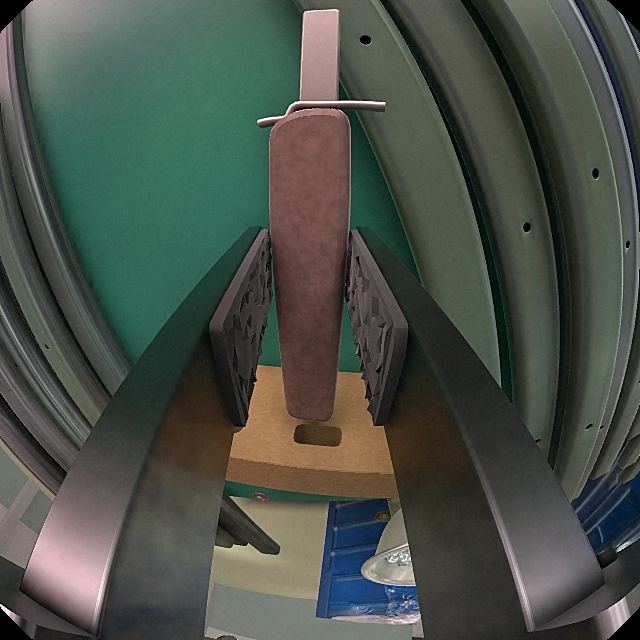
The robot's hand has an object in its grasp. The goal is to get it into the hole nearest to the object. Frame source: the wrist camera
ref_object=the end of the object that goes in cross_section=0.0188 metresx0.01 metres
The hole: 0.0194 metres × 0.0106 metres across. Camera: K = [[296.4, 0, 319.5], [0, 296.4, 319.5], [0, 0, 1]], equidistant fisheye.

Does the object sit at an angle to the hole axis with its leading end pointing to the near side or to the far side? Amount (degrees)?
Near side, 2°
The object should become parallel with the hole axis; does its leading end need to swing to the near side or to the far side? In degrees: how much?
Far side, 2°
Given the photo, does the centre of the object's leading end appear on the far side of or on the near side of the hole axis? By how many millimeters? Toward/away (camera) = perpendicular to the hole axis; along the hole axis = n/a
Far side, 3 mm
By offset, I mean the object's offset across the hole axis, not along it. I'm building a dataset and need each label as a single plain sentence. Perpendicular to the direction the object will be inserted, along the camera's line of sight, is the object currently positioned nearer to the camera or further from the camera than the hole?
It is positioned further from the camera.
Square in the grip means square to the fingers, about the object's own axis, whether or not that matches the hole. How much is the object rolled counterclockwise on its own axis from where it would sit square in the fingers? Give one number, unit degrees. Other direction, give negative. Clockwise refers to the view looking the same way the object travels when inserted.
-12
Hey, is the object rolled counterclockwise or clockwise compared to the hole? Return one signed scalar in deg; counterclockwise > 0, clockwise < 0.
-4
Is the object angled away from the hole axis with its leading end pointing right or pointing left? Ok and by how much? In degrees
0°
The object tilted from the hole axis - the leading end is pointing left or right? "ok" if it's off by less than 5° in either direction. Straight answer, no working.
ok
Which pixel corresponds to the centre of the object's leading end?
(310, 414)
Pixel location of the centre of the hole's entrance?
(317, 435)
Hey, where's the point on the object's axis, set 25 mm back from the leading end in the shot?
(310, 363)
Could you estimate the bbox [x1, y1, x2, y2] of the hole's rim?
[293, 424, 342, 446]
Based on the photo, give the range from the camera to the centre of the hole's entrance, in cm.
12.4 cm
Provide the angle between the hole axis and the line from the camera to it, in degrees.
39°
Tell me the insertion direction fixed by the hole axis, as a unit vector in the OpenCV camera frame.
[-0.01, 0.88, 0.48]
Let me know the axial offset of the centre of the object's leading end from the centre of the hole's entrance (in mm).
10 mm
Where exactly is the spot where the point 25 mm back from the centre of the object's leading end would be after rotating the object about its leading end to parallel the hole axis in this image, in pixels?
(310, 364)
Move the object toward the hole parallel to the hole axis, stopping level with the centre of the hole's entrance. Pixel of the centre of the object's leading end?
(311, 429)
